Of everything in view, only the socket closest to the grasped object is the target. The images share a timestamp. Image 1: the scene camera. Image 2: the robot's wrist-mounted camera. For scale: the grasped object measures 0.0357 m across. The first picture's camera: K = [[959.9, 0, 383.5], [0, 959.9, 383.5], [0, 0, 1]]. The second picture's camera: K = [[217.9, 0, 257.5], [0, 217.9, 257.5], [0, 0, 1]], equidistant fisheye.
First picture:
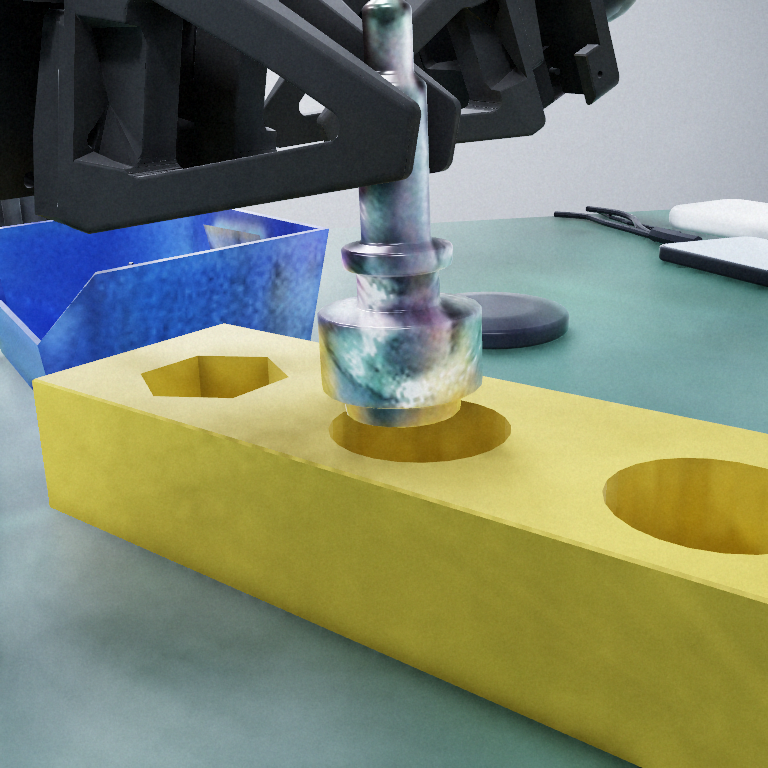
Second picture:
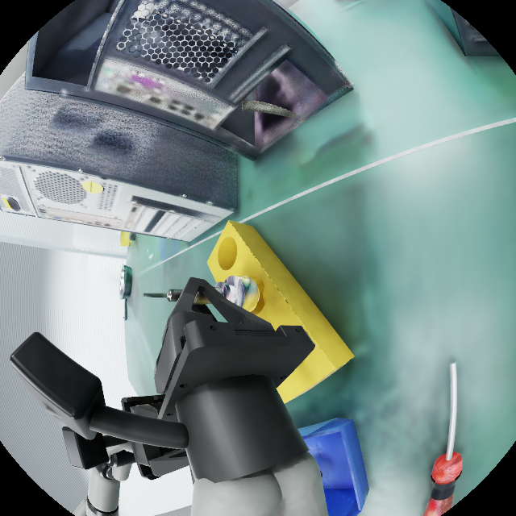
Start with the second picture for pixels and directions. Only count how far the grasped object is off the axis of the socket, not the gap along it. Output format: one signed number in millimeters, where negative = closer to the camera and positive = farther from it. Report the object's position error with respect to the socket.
-3.9
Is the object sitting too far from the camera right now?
No
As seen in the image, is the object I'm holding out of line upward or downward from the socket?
upward
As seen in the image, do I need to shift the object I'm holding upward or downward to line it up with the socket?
downward
